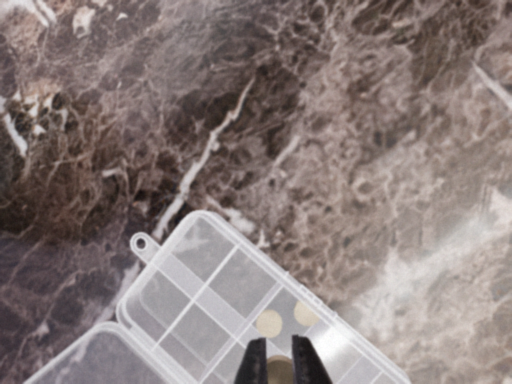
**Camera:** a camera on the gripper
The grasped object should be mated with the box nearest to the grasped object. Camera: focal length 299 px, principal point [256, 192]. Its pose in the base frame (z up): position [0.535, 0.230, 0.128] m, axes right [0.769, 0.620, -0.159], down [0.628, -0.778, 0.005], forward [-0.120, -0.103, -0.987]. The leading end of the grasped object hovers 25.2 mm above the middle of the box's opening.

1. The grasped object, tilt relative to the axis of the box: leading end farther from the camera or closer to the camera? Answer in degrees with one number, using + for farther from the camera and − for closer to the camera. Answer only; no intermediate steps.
-1
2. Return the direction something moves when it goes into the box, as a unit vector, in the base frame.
[0.00, 0.00, -1.00]
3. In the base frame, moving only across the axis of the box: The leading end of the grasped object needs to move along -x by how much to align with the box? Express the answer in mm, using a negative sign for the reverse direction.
0
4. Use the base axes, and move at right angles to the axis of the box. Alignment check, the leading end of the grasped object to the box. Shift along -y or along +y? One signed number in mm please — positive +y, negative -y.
0
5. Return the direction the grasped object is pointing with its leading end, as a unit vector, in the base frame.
[-0.11, -0.04, -0.99]
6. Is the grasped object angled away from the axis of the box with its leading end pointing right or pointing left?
left
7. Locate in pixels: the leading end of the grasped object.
[279, 370]
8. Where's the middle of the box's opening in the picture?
[283, 333]
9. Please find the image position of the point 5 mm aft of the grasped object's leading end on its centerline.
[279, 380]
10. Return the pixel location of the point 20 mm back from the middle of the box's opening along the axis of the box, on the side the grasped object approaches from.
[279, 361]
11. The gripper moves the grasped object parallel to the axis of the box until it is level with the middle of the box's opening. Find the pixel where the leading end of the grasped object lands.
[284, 333]
